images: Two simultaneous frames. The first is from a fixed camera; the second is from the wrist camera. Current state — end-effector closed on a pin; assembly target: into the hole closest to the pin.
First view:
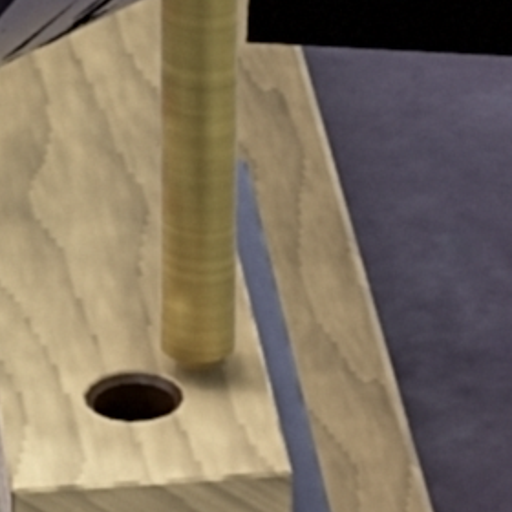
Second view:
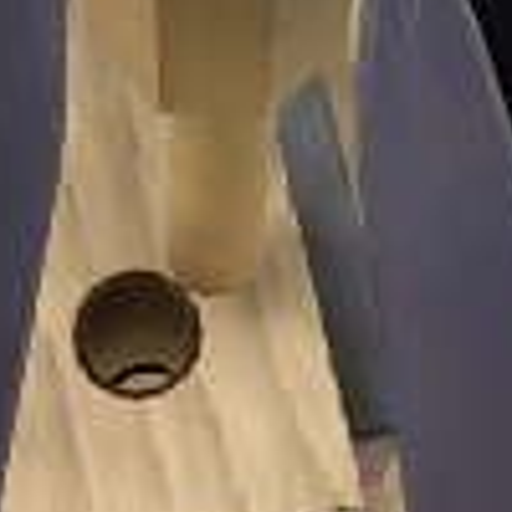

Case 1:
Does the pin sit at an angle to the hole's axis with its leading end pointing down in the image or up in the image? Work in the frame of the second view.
down
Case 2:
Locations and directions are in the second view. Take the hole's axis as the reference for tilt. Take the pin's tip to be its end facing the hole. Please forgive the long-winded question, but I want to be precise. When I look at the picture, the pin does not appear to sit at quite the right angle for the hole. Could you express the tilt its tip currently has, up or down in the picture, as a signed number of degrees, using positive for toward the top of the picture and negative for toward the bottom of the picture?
-3.4°
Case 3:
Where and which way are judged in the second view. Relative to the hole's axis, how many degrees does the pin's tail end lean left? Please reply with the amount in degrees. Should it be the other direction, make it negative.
-0.2
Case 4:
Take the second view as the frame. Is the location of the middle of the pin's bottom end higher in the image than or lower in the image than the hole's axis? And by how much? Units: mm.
higher, 4.6 mm
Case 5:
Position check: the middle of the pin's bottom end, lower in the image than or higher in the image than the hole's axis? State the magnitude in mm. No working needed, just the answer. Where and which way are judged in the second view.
higher, 4.6 mm
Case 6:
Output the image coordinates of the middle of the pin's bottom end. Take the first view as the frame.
(197,361)
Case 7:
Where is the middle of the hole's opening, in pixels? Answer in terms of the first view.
(134,395)
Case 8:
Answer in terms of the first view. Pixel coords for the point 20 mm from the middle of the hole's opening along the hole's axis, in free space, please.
(130,173)
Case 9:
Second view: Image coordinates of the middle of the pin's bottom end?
(213,255)
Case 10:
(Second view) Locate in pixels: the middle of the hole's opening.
(137,333)
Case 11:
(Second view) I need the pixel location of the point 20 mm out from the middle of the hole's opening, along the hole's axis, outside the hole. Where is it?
(127,262)
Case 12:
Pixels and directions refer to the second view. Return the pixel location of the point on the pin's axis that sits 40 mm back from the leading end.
(218,18)
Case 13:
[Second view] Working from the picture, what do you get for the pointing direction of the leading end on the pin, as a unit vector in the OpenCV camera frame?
[-0.05, 0.40, 0.92]
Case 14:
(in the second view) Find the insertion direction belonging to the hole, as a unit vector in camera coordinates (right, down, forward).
[-0.05, 0.34, 0.94]
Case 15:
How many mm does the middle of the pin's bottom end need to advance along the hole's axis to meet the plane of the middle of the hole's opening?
0.8 mm
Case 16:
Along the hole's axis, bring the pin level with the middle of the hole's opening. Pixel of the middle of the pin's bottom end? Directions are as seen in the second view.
(213,257)
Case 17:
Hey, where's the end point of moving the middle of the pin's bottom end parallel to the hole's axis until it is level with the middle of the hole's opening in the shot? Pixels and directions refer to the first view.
(197,369)
